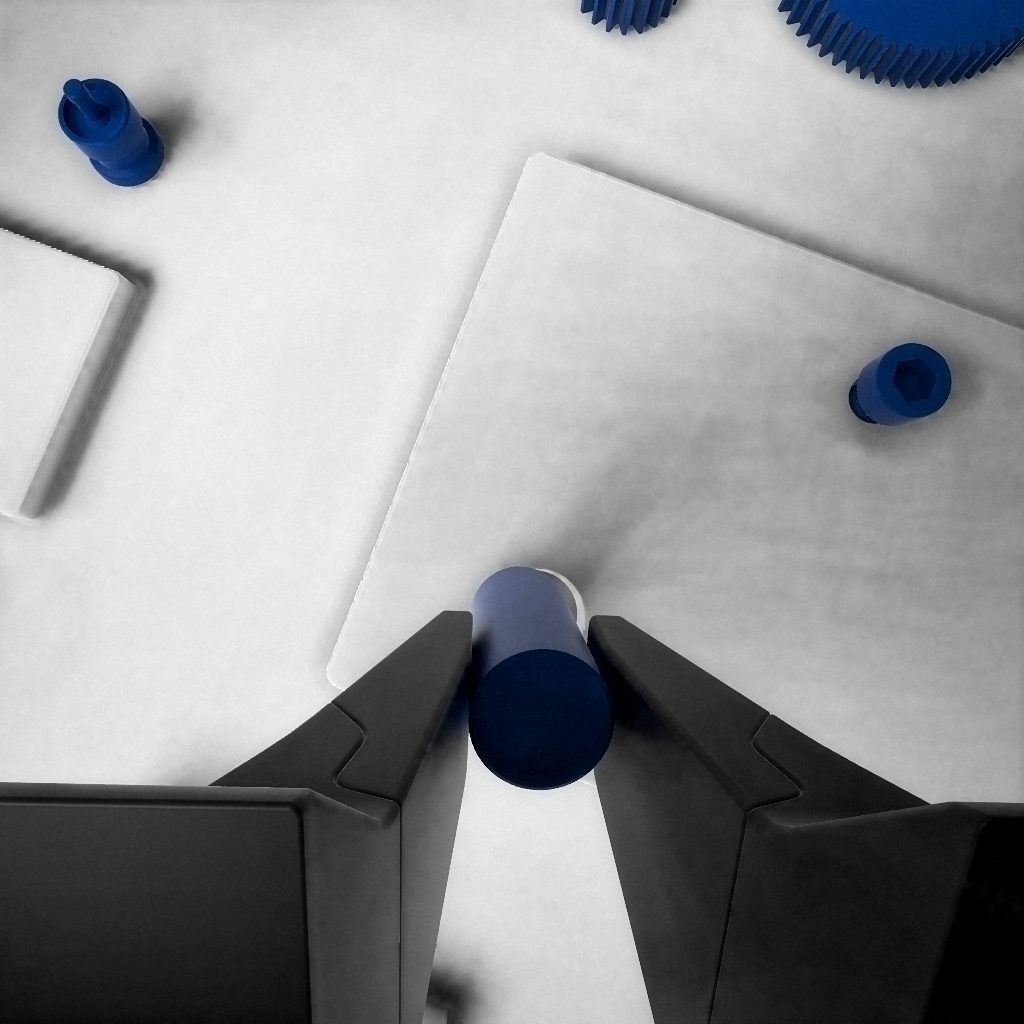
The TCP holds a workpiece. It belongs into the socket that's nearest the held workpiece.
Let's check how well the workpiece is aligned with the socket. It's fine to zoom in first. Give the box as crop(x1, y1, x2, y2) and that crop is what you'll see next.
crop(430, 520, 680, 770)
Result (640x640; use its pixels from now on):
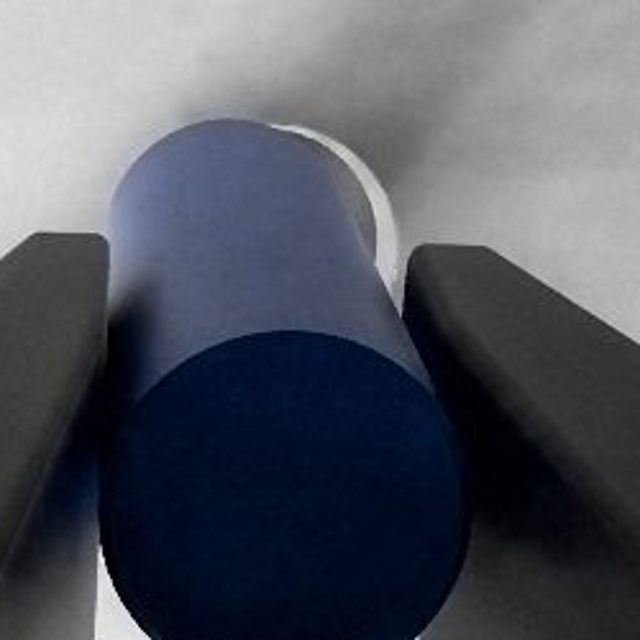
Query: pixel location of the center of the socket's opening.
(274, 247)
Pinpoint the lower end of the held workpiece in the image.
(227, 237)
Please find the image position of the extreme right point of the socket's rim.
(397, 247)
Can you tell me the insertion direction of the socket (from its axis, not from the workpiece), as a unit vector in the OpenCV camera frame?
[-0.01, 0.09, 1.00]
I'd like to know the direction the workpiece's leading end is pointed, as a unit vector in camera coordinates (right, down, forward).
[-0.04, -0.12, 0.99]
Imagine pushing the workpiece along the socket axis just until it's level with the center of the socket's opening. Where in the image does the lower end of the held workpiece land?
(225, 234)
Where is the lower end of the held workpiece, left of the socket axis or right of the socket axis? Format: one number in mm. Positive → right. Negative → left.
-3.4
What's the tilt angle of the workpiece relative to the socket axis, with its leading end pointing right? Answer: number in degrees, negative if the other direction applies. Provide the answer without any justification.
-1.7
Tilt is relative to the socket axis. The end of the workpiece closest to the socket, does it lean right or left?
It leans left.
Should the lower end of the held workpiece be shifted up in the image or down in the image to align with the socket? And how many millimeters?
Down, 0.9 mm
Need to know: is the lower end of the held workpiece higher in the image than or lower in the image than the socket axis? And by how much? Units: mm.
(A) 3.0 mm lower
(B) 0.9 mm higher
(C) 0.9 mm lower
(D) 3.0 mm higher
B
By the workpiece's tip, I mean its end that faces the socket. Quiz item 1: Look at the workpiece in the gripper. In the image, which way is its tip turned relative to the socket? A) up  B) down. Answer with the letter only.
A
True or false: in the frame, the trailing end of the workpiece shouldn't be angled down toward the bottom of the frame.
True
